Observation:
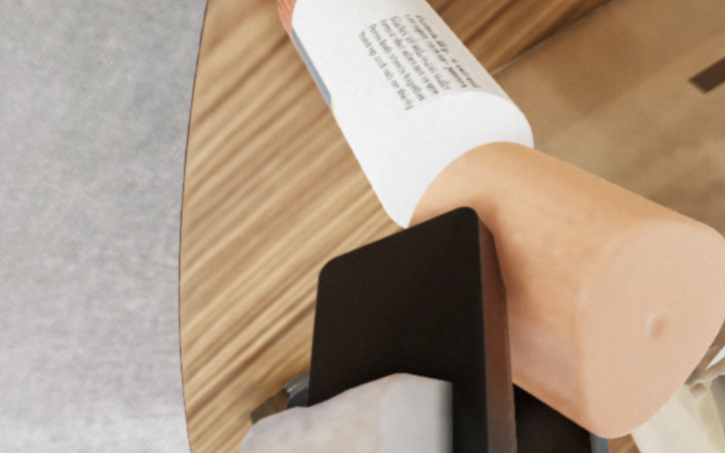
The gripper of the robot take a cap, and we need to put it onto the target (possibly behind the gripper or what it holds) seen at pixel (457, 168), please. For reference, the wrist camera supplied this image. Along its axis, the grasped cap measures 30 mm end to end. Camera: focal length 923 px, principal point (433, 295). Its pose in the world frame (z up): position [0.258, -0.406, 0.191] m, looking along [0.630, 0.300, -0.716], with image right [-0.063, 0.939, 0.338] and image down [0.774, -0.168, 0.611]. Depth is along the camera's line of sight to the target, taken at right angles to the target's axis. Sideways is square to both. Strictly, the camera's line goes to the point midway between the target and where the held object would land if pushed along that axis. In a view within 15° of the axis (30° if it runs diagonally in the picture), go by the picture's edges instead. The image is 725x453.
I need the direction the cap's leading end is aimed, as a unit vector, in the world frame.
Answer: [0.22, -0.29, -0.93]

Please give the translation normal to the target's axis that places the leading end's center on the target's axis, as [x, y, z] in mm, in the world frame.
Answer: [5.5, 6.9, 0.0]

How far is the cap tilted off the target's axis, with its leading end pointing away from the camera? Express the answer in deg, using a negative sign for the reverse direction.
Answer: 2

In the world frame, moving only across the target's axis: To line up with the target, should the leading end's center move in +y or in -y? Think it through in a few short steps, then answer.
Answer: Move right ≈ 2.8 mm, along [-0.54, 0.84, 0.00]
Move away from the camera ≈ 8.3 mm, along [0.84, 0.54, 0.00]
y: 2.8 × 0.84 + 8.3 × 0.54 = 6.8 mm
So: +y

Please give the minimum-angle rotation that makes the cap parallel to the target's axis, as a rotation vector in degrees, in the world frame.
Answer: [17, 13, 0]

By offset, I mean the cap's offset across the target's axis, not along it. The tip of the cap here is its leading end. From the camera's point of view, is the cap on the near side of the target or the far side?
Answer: The near side.

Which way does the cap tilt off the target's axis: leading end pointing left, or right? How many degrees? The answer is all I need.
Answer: left, 21 degrees

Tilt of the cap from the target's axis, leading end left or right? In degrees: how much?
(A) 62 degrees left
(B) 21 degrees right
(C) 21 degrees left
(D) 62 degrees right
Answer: C

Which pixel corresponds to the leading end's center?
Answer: (484, 242)

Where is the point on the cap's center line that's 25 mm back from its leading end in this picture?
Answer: (624, 310)

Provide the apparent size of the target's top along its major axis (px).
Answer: 168 px

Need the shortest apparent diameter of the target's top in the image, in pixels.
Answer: 132 px

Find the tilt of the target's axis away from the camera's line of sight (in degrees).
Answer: 38 degrees

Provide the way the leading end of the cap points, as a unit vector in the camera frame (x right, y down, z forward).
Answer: [-0.60, -0.35, 0.72]

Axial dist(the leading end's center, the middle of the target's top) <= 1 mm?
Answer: no

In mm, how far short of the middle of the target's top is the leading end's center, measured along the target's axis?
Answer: 26.9 mm

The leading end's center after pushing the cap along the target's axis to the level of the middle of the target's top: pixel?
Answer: (419, 143)
